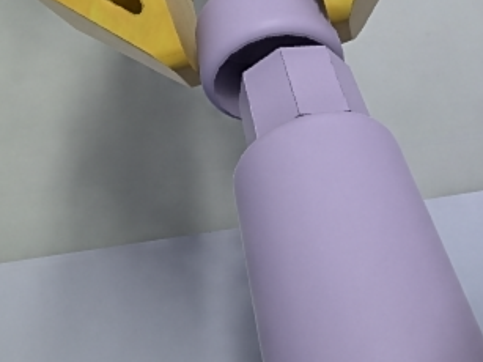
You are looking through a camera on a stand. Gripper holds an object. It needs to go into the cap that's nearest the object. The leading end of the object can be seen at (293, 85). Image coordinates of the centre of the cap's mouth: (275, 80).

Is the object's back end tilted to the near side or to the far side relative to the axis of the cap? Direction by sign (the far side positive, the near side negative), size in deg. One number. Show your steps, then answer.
If it were straight, the object would be seen about 51° from end-on
It's seen about 51° from end-on
Its back end leans 51 - 51 = 0°
=> 0
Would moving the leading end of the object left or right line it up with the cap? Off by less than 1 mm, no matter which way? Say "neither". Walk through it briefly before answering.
Leading end at (293, 85), cap at (275, 80)
Gap along the axis ≈ 1.4 mm
Pushed straight in, it lands at (291, 77)
Its miss has a component of 16.0 px right
Scale that way ≈ 6.84 px/mm
Offset = 16.0 / 6.84 = 2.3 mm
=> left
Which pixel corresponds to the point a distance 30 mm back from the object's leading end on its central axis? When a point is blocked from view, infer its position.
(360, 303)
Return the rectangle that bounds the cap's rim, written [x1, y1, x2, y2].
[213, 34, 336, 120]
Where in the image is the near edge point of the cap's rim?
(263, 37)
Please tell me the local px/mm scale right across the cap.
6.8
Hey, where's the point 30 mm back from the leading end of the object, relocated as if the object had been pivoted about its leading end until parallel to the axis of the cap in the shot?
(356, 304)
